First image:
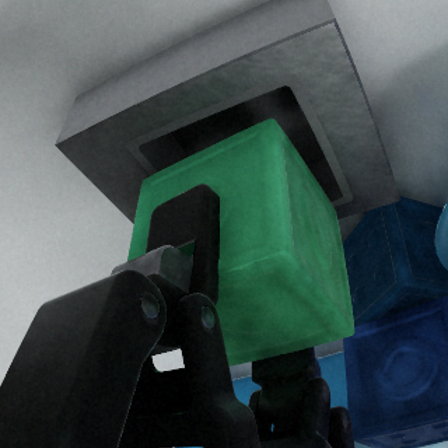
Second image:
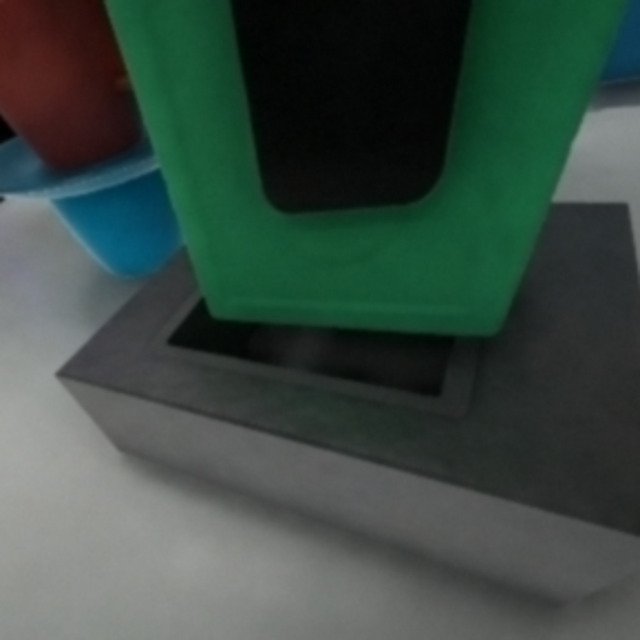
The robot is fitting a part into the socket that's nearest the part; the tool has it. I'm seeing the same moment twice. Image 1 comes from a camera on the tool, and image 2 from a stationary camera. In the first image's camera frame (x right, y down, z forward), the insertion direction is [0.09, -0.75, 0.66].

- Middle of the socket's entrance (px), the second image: (330, 282)
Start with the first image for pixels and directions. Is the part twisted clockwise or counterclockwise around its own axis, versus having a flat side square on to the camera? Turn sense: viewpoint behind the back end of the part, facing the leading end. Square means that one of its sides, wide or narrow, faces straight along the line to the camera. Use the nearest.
Counterclockwise
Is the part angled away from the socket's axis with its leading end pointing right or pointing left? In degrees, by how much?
Left, 1°
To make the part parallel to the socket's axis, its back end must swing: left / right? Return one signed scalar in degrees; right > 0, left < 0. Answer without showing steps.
-1
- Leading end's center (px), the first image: (243, 194)
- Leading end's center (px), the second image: (361, 255)
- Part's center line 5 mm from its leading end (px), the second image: (362, 233)
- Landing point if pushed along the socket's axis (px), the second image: (361, 265)
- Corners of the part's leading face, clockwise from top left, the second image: (285, 207), (500, 195), (498, 342), (208, 322)
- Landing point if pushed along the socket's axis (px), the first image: (243, 190)
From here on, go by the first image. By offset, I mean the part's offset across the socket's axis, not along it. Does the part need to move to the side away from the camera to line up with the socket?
No
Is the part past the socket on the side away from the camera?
Yes
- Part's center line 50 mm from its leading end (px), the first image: (245, 315)
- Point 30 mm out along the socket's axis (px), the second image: (326, 117)
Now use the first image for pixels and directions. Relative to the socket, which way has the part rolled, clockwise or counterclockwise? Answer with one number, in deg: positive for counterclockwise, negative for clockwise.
4
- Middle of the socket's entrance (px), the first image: (245, 173)
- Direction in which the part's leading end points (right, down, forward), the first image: [0.06, -0.74, 0.66]
